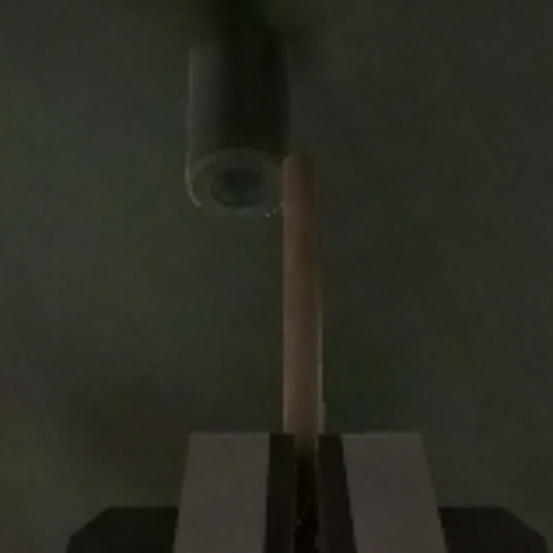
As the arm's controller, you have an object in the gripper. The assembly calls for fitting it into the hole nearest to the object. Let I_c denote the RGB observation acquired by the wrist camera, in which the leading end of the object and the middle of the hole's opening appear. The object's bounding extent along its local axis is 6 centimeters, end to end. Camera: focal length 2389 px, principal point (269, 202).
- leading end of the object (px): (299, 162)
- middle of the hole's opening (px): (240, 188)
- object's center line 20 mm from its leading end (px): (302, 357)
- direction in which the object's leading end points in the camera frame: [0.00, -0.66, 0.75]
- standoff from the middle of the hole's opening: 1.5 mm
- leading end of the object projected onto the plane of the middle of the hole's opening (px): (299, 147)
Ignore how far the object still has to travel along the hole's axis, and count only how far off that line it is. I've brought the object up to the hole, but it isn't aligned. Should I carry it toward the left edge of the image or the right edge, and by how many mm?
The left edge, 4.4 mm
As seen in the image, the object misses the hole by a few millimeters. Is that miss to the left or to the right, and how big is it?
To the right, 4.4 mm
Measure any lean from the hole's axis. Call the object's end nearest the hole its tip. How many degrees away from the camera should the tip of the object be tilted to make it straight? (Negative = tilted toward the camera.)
-7°
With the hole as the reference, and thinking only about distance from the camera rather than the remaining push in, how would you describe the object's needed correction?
Further from the camera
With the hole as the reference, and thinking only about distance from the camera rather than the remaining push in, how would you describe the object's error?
Closer to the camera than the target
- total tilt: 7 degrees
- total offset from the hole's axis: 6.3 mm
